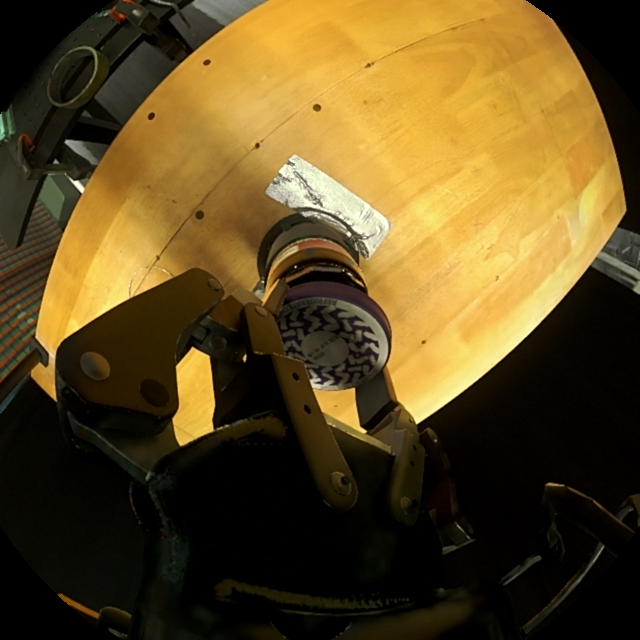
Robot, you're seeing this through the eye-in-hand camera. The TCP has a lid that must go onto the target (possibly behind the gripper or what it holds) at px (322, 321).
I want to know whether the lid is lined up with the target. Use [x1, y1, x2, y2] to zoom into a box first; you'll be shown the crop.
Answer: [250, 260, 430, 440]
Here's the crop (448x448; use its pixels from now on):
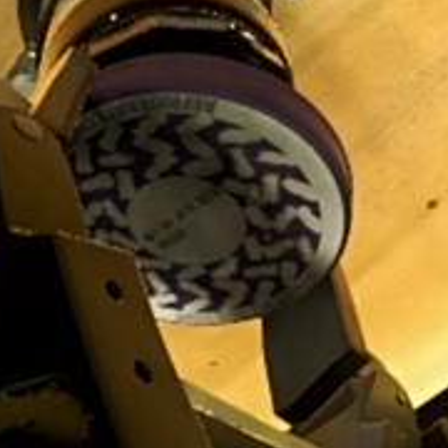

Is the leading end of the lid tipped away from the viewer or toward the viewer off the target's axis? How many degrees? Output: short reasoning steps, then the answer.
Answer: Leading end at (191, 194)
10 mm back along its center line: (185, 227)
If it were straight, that would be at (196, 220)
The difference has a component of 5.4 px away from the viewer
At about 4.2 px/mm, that's 5.4 / 4.2 = 1.3 mm
Its tail end leans asin(1.3 / 10) = 7° that way, so its leading end points toward the viewer
Final answer: Toward, 7°

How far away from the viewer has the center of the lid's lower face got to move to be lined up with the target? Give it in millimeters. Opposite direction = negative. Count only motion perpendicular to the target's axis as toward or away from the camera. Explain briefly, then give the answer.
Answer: Leading end at (191, 194), target at (179, 152)
Gap along the axis ≈ 14.8 mm
Pushed straight on, it lands at (183, 161)
Its miss has a component of 9.7 px away from the viewer
Scale that way ≈ 3.87 px/mm
Offset = 9.7 / 3.87 = 2.5 mm
Final answer: -2.5

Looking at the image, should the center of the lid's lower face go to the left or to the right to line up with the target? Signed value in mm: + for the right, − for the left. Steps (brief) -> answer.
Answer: Leading end at (191, 194), target at (179, 152)
Gap along the axis ≈ 14.8 mm
Pushed straight on, it lands at (183, 161)
Its miss has a component of 2.1 px to the right
Scale that way ≈ 4.39 px/mm
Offset = 2.1 / 4.39 = 0.5 mm
Final answer: -0.5

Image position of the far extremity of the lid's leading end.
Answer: (218, 298)

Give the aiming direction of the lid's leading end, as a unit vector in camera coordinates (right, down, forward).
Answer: [0.14, -0.60, 0.79]

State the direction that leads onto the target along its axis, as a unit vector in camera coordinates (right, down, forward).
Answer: [-0.09, -0.45, 0.89]

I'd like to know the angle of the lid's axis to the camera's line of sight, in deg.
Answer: 42°
